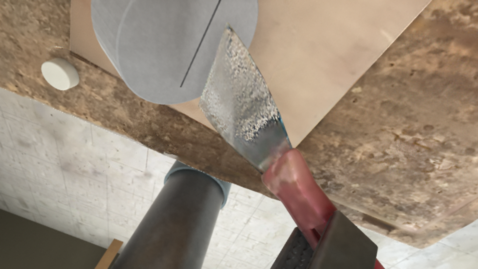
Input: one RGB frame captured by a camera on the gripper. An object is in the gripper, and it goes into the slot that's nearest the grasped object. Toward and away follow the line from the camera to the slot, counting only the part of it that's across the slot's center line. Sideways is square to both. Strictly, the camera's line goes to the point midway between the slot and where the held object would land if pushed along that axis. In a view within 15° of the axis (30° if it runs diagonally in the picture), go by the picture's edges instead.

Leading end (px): (210, 71)
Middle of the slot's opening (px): (198, 47)
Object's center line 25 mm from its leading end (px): (226, 94)
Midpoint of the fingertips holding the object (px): (330, 236)
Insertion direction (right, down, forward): [-0.60, -0.73, 0.33]
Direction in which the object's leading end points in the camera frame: [-0.54, -0.78, 0.32]
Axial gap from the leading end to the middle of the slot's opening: 25.0 mm
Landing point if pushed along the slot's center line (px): (192, 51)
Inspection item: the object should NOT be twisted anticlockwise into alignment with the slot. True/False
True
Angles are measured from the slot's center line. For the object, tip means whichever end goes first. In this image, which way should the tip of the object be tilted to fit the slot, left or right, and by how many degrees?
Left, 5 degrees
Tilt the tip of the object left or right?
Left
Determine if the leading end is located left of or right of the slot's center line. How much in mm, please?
5.8 mm left
